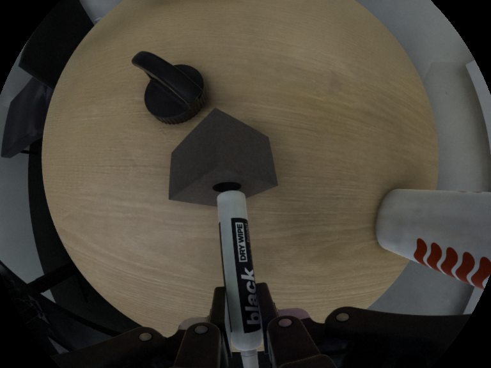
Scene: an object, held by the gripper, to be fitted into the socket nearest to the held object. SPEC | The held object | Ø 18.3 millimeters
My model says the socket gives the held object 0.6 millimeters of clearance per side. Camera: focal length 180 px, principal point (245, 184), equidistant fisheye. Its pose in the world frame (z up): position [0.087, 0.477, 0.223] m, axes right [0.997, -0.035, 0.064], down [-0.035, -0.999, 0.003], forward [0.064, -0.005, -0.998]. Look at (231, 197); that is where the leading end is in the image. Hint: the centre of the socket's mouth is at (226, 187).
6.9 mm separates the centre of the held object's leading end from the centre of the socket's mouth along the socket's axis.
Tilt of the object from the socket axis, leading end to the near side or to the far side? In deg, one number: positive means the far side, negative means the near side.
10

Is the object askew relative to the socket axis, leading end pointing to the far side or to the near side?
far side

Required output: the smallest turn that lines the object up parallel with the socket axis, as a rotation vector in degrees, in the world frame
[10, 0, 0]

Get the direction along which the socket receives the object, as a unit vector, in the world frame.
[-0.05, 0.93, -0.37]

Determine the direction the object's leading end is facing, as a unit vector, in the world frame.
[-0.05, 0.85, -0.53]
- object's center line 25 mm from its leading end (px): (234, 234)
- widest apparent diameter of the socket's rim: 29 px
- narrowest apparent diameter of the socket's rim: 10 px
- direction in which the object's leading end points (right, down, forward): [-0.11, -0.85, 0.52]
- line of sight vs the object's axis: 62°
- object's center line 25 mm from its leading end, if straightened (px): (234, 235)
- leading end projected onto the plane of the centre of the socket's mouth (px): (230, 187)
